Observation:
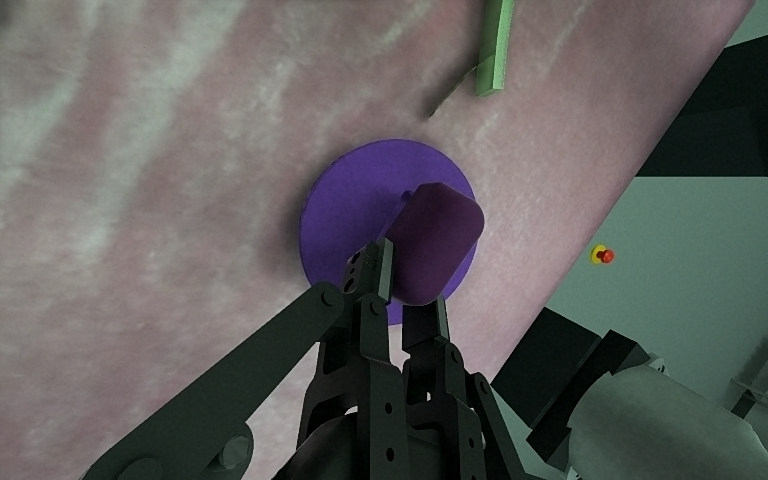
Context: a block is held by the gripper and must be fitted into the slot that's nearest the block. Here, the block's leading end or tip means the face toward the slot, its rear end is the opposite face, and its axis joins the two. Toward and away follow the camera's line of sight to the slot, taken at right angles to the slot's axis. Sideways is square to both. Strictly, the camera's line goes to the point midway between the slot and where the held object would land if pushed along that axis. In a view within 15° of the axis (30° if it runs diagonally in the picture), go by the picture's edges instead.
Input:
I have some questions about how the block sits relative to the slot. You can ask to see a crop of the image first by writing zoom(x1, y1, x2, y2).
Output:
zoom(310, 160, 500, 350)
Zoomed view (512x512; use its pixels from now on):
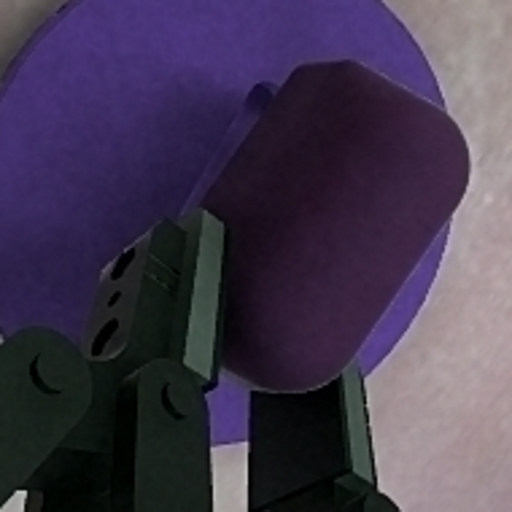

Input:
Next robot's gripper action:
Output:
Tilt the block's rear end 5° toward the bottom of the picture, pivoting on its leading end. Twist it 8° anticlockwise, as seen from its rear end. Shift the block 3.5 mm toward the bottom of the picture and 7.3 mm further from the camera. Then push it straight in.

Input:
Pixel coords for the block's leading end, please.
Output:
(263, 213)

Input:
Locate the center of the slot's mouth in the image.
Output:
(239, 216)

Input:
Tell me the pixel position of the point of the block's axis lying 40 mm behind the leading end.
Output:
(373, 252)

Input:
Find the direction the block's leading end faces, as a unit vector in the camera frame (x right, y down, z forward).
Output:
[-0.36, -0.16, 0.92]

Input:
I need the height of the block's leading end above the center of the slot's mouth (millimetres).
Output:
25.3 mm

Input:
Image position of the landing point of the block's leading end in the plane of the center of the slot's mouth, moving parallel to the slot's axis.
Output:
(223, 190)

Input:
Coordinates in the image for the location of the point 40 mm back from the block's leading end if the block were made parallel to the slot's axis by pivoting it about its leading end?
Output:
(360, 269)

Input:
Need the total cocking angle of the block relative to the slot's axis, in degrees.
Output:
5°
